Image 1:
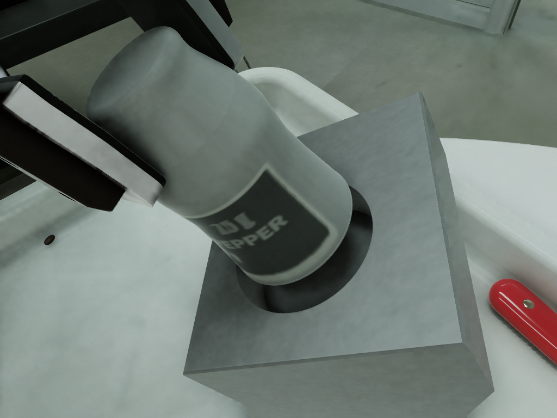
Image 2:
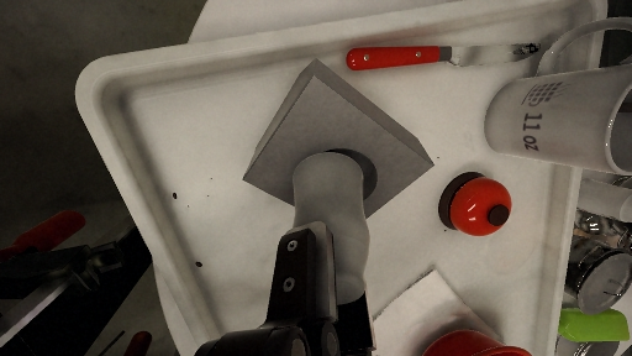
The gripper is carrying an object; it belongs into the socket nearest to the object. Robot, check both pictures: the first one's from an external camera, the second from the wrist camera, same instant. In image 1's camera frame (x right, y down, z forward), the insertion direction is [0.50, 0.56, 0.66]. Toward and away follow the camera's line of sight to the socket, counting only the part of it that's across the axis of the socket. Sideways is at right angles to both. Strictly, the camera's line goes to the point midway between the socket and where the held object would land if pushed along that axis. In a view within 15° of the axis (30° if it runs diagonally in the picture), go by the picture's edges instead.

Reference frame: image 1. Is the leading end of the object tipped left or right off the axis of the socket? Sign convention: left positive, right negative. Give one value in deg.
-4
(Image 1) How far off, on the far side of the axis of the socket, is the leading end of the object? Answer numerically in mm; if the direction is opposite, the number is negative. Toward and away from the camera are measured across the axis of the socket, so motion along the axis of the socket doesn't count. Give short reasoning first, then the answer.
Image 1: leading end at (289, 221), socket at (299, 241)
Image 2: leading end at (327, 181), socket at (339, 181)
Let g be the gap along the axis, d the offset away from image 1's camera, and s the offset to the right in image 1
s ≈ 1.9 mm
In image 1 it looks 6.9 mm out along the axis: 0.7 g + 0.72 d - 0.01 s = 6.9
In image 2 it looks -7.2 mm across the axis (right is positive): -1.0 d + 0.09 s = -7.2
Solving: g = 2.3 mm, d = 7.4 mm
Answer: 7.4
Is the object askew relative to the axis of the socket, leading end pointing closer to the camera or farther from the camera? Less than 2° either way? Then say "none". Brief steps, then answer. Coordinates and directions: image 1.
If it were straight, the object would be seen about 47° from end-on
It's seen about 46° from end-on
Its tail end leans 47 - 46 = 1° closer to the camera, so its leading end points farther from the camera
Answer: none
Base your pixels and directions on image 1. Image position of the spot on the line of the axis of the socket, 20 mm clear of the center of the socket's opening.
(267, 205)
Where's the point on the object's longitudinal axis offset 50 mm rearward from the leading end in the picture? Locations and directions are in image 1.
(186, 125)
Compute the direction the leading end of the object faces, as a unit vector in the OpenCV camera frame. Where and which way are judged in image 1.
[0.54, 0.51, 0.67]
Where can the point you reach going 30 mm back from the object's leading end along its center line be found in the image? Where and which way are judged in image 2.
(329, 218)
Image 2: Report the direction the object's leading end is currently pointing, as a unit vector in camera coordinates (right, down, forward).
[0.01, -0.66, 0.75]
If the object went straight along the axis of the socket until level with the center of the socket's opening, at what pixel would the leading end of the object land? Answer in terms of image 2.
(327, 178)
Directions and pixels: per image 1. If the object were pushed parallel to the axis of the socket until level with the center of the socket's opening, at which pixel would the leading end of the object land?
(293, 225)
